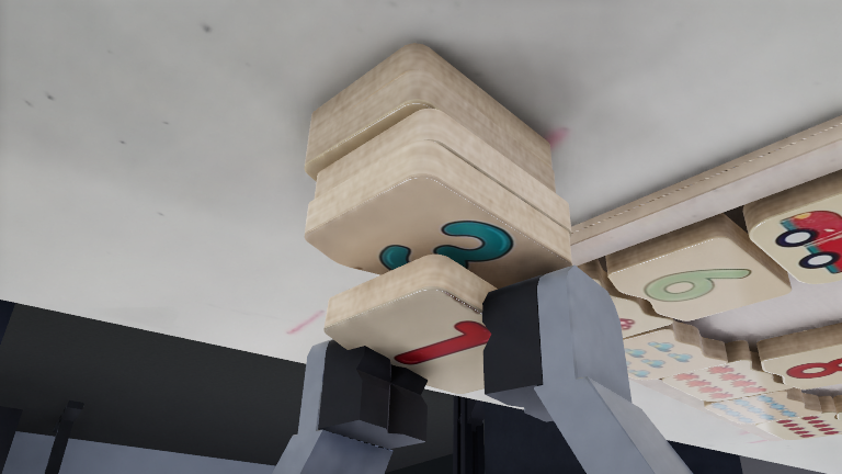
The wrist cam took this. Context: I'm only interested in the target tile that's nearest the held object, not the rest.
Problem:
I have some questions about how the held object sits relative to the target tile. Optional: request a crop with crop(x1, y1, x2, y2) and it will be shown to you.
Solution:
crop(230, 10, 650, 430)
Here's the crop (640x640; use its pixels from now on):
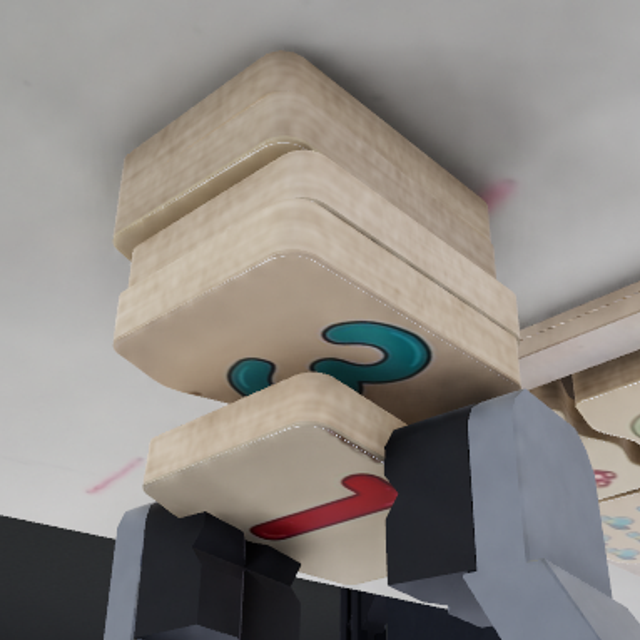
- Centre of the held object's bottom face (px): (328, 471)
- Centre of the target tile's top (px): (316, 374)
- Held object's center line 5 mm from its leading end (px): (326, 511)
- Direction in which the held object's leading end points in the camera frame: [0.07, -0.83, 0.55]
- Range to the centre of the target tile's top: 10.2 cm
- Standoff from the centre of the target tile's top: 3.6 mm
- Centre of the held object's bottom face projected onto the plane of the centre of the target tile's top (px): (328, 442)

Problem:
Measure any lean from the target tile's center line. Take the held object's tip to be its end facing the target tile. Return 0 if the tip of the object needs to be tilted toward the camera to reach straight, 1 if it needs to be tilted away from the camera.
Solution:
0

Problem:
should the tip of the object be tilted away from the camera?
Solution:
no

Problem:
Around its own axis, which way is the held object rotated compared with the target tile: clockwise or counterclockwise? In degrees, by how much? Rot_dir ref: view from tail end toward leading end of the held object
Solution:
Clockwise, 1°

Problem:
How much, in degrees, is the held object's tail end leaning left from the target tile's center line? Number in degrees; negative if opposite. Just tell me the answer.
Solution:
2

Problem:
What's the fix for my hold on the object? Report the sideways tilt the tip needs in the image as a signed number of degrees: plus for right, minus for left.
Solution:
-2°

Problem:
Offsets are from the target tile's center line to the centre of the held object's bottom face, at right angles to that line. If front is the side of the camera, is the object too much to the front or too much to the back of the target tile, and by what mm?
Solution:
Too much to the back, 16.9 mm.

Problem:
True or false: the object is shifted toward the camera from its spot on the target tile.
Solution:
False

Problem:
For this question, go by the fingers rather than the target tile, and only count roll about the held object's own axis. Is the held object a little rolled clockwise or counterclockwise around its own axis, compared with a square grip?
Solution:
Counterclockwise
